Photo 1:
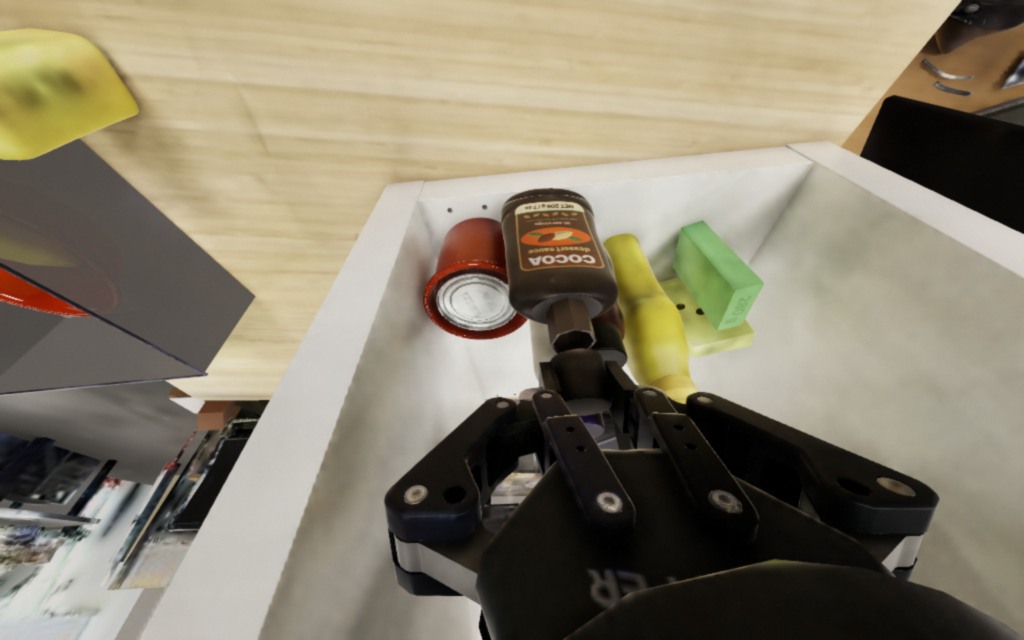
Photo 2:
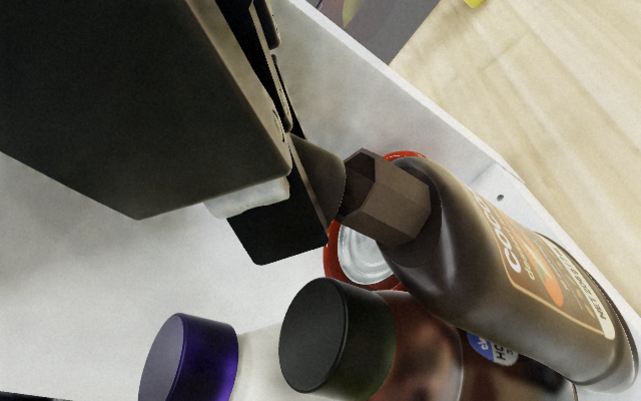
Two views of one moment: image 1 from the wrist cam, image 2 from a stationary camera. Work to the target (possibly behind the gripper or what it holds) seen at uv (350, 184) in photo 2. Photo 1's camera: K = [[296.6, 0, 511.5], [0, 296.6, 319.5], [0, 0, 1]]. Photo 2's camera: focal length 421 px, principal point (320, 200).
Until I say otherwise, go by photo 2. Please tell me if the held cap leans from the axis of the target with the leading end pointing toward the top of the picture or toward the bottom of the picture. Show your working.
Leading end at (317, 200)
10 mm back along its center line: (289, 188)
If it were straight, that would be at (291, 187)
The difference has a component of 2.3 px toward the bottom of the picture
At about 3.37 px/mm, that's 2.3 / 3.37 = 0.7 mm
Its tail end leans asin(0.7 / 10) = 4° that way, so its leading end points toward the top of the picture
So: Up
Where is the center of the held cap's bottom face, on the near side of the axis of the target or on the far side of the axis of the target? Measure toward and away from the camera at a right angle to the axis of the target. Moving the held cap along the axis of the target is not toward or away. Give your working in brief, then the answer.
Photo 2: leading end at (317, 200), target at (350, 184)
Photo 1: leading end at (576, 361), target at (573, 343)
Let g be the gap along the axis, d the offset away from photo 2's camera, and s the offset downward in photo 2
s ≈ 9.0 mm
In photo 2 it looks 6.7 mm out along the axis: 0.84 g + 0.54 d - 0.02 s = 6.7
In photo 1 it looks -0.6 mm across the axis (right is positive): -0.96 d + 0.29 s = -0.6
Solving: g = 6.0 mm, d = 3.3 mm
So: Far side
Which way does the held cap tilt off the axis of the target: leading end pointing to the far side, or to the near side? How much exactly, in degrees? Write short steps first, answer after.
If it were straight, the held cap would be seen about 60° from end-on
It's seen about 65° from end-on
Its tail end leans 65 - 60 = 5° to the far side, so its leading end points to the near side
So: 5° to the near side
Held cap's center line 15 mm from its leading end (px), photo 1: (579, 386)
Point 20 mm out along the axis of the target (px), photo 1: (579, 374)
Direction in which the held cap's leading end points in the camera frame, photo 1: [-0.01, -0.82, 0.58]
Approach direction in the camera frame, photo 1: [-0.03, -0.76, 0.65]
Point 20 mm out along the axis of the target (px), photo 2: (298, 156)
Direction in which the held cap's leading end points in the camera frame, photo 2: [0.84, 0.33, 0.44]
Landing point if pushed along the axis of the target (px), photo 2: (332, 207)
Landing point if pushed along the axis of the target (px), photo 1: (574, 352)
